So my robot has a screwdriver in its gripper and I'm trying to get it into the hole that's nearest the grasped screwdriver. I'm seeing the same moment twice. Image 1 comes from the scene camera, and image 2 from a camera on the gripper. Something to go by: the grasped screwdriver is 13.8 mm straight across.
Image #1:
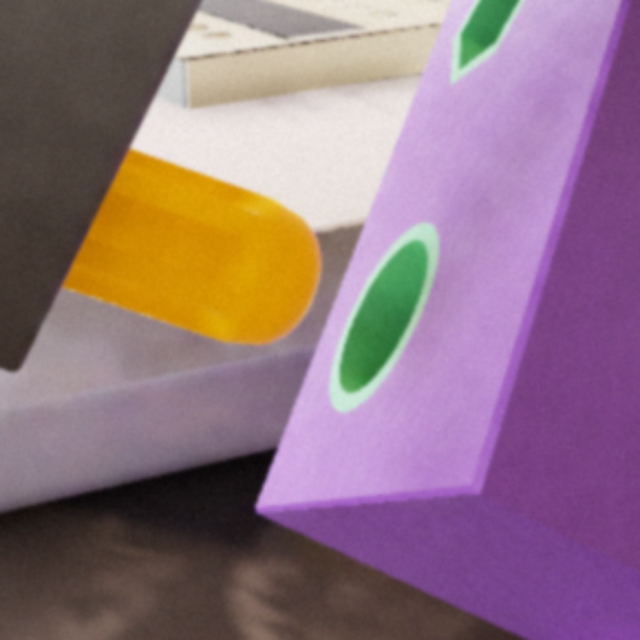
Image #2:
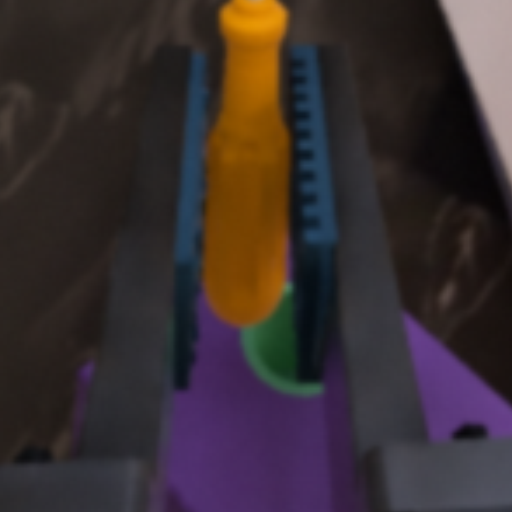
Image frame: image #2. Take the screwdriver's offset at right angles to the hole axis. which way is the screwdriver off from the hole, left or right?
left

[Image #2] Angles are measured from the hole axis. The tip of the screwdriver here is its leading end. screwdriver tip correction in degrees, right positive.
-6

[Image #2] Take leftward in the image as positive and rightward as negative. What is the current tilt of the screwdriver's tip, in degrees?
-6°

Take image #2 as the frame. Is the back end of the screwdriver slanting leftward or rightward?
It slants leftward.

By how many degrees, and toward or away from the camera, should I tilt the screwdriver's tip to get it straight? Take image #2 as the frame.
6 degrees, away from the camera.

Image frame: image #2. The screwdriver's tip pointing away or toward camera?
toward

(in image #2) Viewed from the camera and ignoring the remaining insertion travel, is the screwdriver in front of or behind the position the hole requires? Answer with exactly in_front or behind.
in_front
